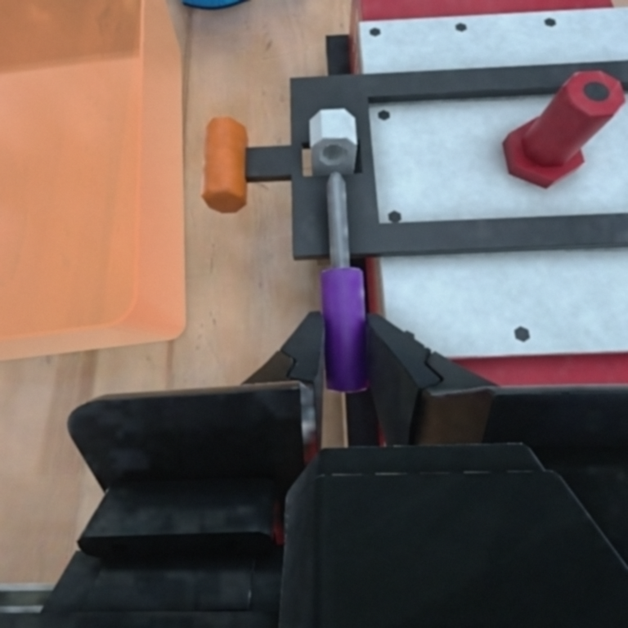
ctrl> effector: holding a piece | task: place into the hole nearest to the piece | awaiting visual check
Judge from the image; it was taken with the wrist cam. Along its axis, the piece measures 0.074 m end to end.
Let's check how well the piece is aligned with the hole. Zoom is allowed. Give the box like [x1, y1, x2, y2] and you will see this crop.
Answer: [250, 110, 420, 280]
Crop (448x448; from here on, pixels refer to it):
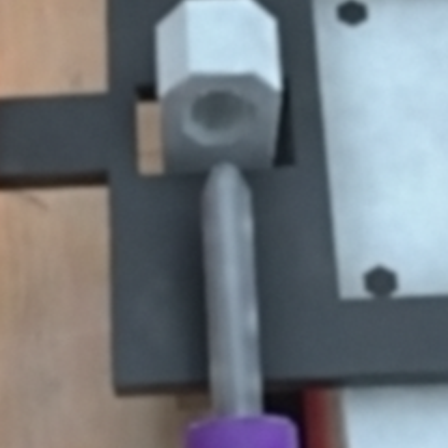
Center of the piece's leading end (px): (224, 166)
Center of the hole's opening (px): (219, 118)
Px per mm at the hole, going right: 7.4
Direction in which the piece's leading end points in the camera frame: [-0.05, -1.00, 0.05]
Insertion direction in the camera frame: [-0.03, -0.97, 0.24]
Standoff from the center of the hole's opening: 8.9 mm
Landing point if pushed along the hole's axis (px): (221, 109)
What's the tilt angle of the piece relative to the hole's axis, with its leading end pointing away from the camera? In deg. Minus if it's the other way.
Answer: -11
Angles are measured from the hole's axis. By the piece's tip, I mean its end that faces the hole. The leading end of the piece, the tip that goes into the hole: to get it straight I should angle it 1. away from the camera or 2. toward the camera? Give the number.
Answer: 1
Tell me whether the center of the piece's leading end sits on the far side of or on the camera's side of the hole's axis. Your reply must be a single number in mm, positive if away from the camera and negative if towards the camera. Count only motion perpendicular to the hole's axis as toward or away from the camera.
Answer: -1.6
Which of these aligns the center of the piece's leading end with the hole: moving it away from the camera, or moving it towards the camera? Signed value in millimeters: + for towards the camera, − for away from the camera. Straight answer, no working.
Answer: -1.6
